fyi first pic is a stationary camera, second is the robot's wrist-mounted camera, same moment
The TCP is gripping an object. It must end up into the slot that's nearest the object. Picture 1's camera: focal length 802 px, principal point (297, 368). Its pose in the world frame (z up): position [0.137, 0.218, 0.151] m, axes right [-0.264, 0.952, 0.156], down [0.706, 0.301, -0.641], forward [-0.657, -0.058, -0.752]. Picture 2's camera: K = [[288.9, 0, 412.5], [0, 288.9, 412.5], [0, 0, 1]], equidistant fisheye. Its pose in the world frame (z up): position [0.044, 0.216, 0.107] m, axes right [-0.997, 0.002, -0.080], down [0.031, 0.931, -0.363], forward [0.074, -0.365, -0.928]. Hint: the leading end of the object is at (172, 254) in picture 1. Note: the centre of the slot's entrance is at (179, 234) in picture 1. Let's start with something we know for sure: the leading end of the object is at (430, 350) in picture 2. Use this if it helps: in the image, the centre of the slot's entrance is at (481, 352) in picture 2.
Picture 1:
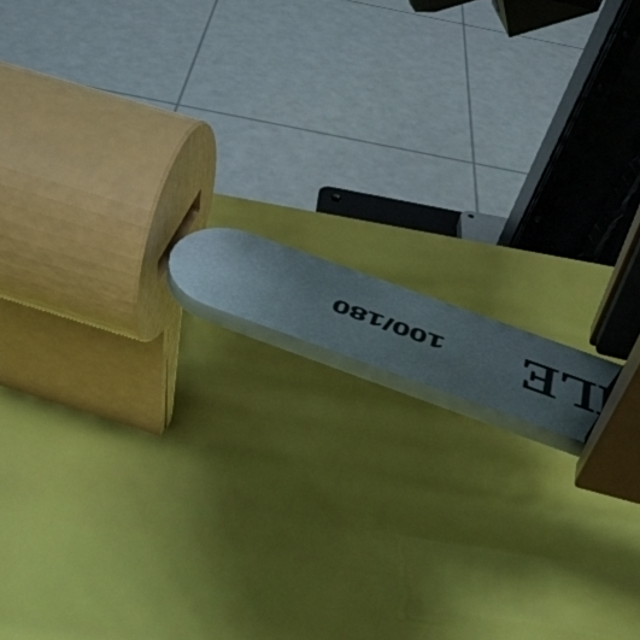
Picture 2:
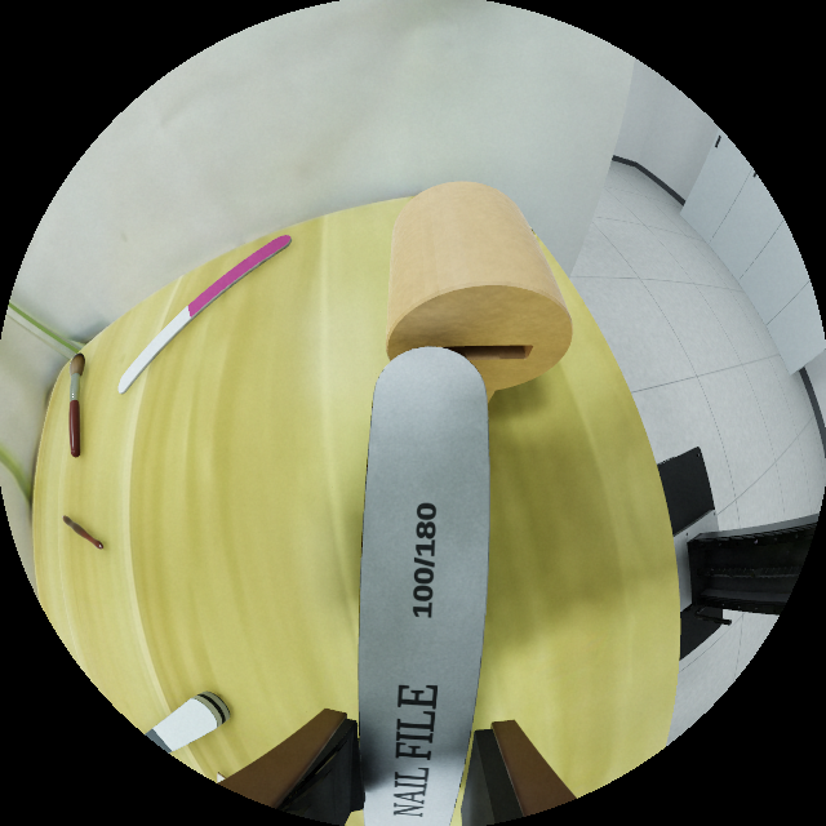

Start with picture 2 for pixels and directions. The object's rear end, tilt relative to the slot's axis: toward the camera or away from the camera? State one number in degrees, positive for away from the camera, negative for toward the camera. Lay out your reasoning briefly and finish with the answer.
If it were straight, the object would be seen about 56° from end-on
It's seen about 57° from end-on
Its rear end leans 57 - 56 = 1° away from the camera, so its leading end points toward the camera
Answer: 1

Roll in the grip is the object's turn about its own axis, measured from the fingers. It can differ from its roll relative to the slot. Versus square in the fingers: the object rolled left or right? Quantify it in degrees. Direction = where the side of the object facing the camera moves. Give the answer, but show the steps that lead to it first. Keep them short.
Across its leading end, its midline runs from (403, 350) to (458, 351)
Square in the fingers, that would run from (403, 351) to (458, 350)
So it's rolled about 1° right
Answer: right, 1 degree

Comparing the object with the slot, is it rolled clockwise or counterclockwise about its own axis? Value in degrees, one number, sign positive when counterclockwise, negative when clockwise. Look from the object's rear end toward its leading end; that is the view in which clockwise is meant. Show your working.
Across its leading end, its midline runs from (403, 350) to (458, 351)
Matched to the slot, that would run from (403, 351) to (458, 350)
So it's rolled about 1° clockwise
Answer: -1

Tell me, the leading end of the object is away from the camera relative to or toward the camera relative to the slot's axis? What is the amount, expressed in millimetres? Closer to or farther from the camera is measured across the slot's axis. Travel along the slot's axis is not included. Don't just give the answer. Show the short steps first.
Picture 2: leading end at (430, 350), slot at (481, 352)
Picture 1: leading end at (172, 254), slot at (179, 234)
Let g be the gap along the axis, d the offset away from picture 2's camera, and s the offset to the right in picture 2
s ≈ -9.9 mm
In picture 2 it looks -1.8 mm out along the axis: 0.84 g + 0.53 d + 0.05 s = -1.8
In picture 1 it looks 3.4 mm across the axis (down is positive): 0.66 d - 0.75 s = 3.4
Solving: g = 2.3 mm, d = -6.1 mm
Answer: toward, 6.1 mm

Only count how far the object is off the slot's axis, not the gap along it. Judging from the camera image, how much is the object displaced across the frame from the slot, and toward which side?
9.9 mm toward the left

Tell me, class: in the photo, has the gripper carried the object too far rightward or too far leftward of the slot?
It has carried it too far leftward.

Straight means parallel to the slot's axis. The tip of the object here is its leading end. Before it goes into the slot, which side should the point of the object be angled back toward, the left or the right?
It should be angled back toward the left.

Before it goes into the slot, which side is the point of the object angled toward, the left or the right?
It's angled toward the right.
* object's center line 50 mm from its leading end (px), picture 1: (467, 360)
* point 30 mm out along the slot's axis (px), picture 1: (344, 284)
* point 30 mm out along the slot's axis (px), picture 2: (497, 503)
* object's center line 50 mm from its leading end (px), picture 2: (421, 638)
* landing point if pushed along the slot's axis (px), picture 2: (430, 340)
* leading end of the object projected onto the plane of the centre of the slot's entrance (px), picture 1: (158, 250)

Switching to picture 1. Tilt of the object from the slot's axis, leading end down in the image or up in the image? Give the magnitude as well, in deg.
up, 3 degrees

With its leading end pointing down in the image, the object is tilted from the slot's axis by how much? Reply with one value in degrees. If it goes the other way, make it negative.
-3

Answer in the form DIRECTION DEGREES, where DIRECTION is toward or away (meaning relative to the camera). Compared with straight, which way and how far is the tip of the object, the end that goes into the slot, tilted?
away 2

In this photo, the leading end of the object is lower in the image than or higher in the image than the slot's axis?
lower

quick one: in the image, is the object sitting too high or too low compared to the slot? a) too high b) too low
b
